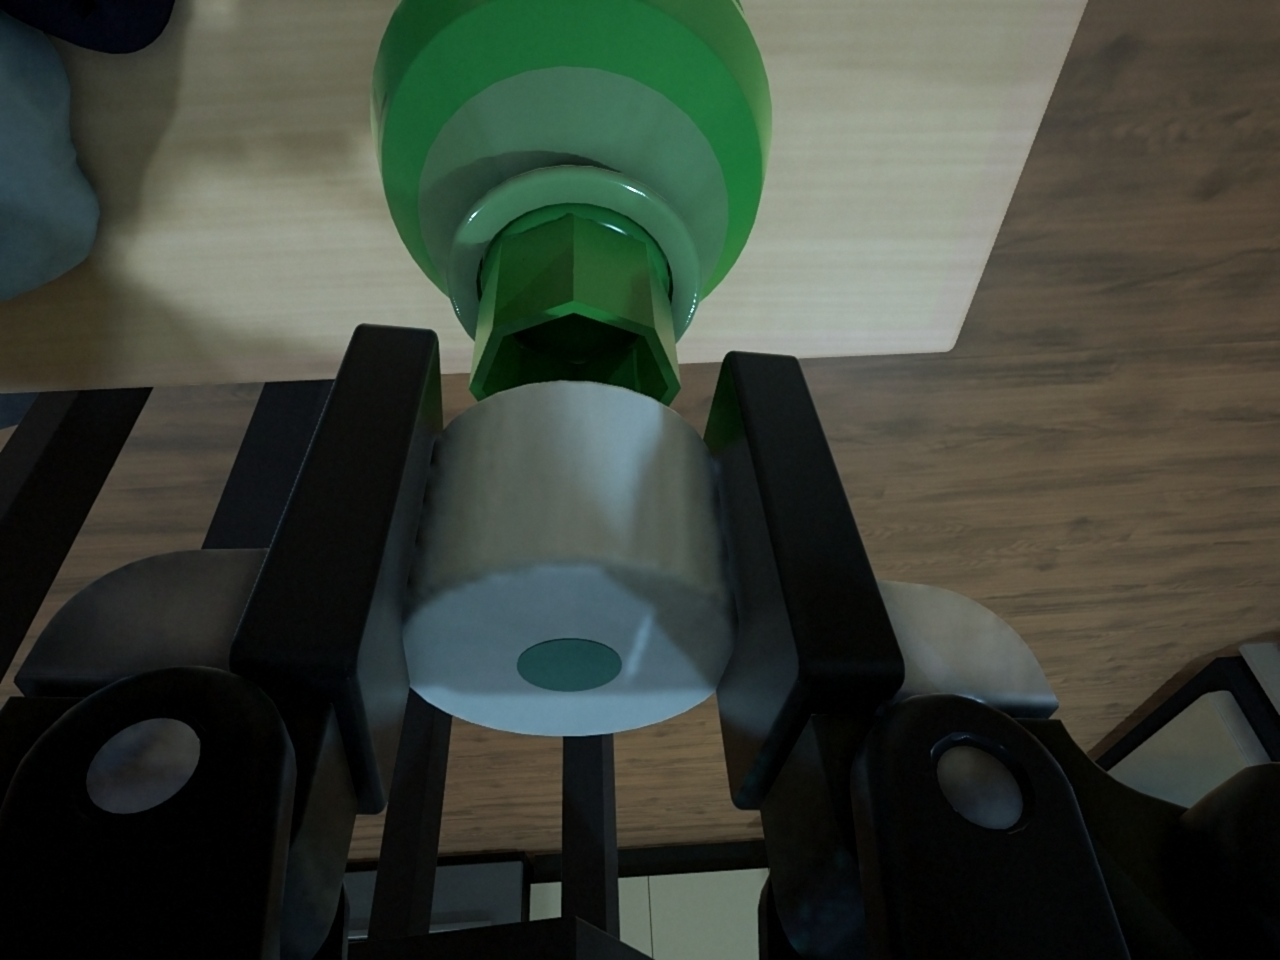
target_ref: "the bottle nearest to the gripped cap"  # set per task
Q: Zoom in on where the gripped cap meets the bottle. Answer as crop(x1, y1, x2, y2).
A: crop(330, 130, 920, 720)
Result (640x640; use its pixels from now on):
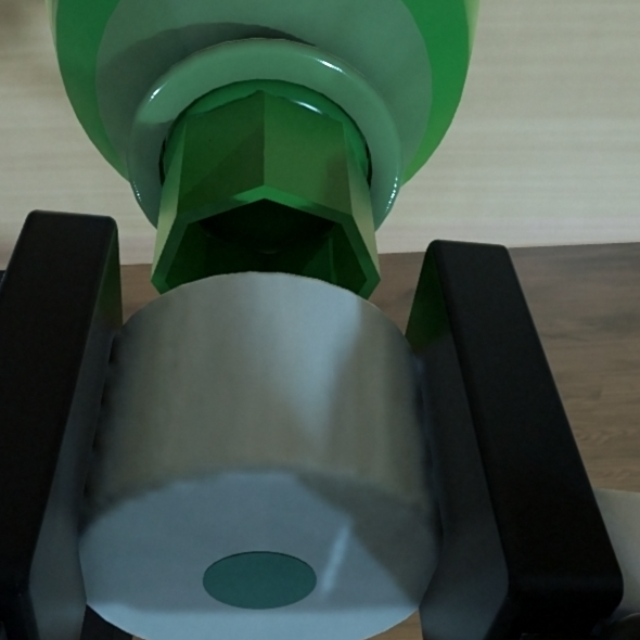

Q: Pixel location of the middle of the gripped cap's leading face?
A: [263, 387]

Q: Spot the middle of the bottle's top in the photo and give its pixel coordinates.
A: [266, 280]

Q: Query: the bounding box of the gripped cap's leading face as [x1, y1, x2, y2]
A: [103, 267, 418, 479]

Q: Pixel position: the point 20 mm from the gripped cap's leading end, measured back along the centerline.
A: [260, 574]

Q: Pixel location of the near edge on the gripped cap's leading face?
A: [263, 266]

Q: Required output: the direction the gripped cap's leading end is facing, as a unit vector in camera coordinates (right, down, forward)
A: [-0.05, -0.74, 0.67]

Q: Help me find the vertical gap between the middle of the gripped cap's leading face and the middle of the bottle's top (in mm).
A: 15.2 mm

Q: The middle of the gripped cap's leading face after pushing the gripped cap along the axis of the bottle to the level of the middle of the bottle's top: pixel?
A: [263, 279]

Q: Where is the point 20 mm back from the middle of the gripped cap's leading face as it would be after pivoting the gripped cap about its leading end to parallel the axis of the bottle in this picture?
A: [262, 578]

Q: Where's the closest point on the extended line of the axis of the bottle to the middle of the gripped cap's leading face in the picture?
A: [266, 388]

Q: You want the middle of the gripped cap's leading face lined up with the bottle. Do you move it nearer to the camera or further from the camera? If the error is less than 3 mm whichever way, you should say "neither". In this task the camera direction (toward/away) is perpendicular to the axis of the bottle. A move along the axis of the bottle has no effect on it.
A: neither

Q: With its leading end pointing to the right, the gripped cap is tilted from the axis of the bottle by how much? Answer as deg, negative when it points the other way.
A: 1
